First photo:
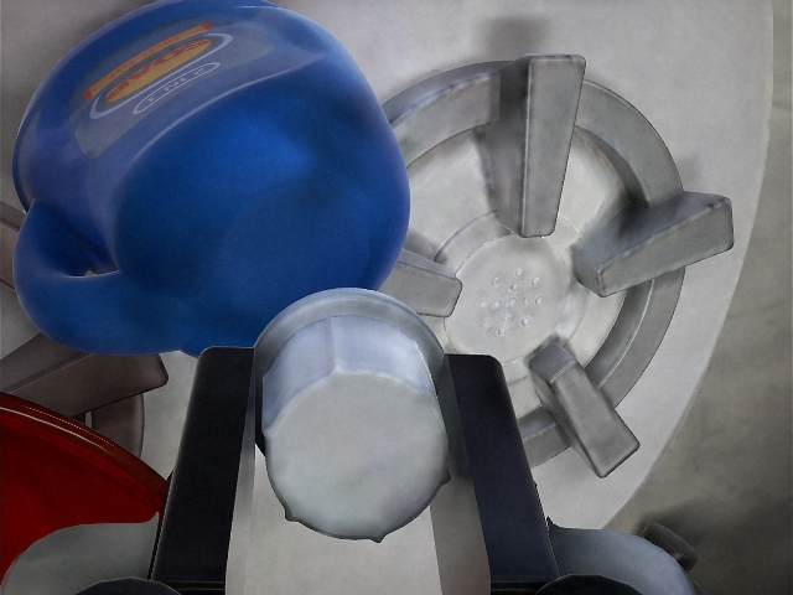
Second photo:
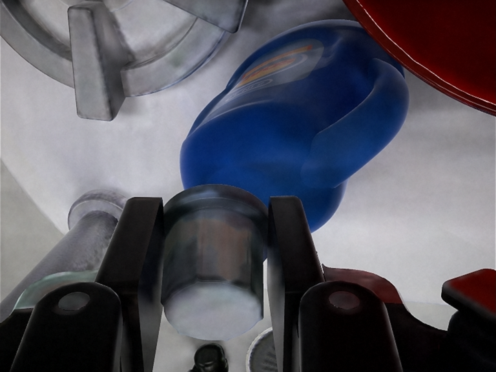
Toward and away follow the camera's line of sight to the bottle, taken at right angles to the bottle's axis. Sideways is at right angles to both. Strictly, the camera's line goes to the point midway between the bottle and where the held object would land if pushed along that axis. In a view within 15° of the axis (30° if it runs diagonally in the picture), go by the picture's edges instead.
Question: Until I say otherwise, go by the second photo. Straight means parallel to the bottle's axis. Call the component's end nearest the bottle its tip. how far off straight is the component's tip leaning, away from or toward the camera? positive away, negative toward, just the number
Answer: -2.3°
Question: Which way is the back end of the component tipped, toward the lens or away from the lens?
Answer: Away from the lens
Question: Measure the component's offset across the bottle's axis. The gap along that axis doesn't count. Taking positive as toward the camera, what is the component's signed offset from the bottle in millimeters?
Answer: +7.6 mm
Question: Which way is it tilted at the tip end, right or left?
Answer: left
